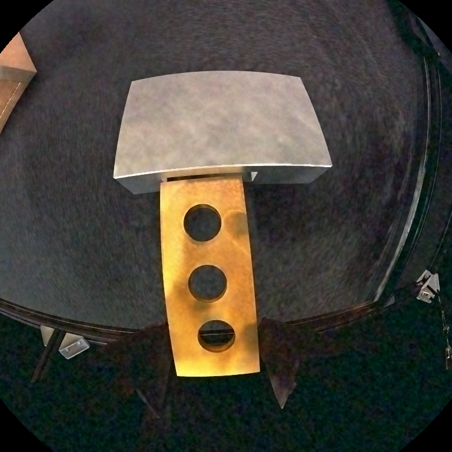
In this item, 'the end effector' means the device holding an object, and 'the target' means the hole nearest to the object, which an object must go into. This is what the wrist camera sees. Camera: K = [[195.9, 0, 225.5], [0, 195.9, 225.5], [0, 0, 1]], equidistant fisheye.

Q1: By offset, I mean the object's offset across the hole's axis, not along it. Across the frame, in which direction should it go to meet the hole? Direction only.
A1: right
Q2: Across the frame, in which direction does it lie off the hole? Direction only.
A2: left
